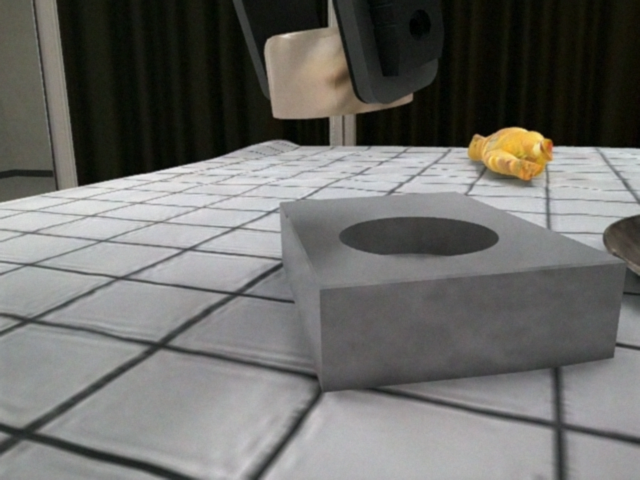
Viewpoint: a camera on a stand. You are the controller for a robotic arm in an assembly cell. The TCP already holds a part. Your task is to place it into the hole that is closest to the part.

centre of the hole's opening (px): [416, 234]
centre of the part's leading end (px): [342, 106]
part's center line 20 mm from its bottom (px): [334, 29]
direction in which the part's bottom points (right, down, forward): [0.12, 0.93, 0.35]
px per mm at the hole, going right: 3.7
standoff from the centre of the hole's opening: 34.2 mm
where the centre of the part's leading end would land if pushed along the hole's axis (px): [344, 226]
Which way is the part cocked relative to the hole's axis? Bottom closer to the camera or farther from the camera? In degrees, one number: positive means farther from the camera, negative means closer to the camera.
5
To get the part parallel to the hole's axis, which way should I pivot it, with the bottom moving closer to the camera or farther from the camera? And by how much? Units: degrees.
closer, 5°
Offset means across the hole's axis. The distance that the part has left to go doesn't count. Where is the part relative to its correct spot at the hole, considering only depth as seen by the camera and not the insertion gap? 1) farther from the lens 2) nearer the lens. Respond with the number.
1
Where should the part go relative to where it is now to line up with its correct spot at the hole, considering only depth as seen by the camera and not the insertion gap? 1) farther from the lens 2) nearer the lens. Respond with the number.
2
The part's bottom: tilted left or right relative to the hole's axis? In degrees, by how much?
right, 5°
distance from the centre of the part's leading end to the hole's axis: 22.5 mm
